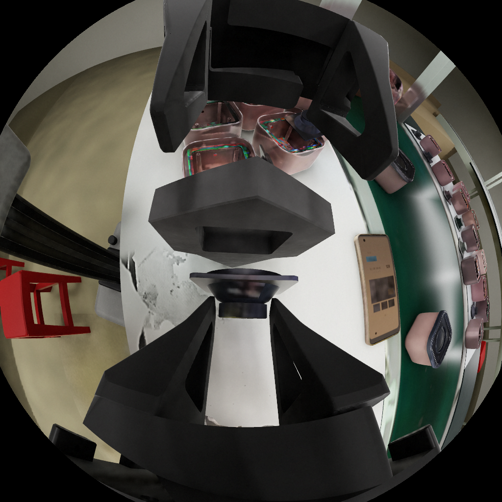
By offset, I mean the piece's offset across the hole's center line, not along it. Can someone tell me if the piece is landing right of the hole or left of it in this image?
It's landing right of it.
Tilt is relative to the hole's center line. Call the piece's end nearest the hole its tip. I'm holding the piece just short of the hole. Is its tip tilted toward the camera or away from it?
Away from the camera.
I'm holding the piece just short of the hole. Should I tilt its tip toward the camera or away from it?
Toward the camera.
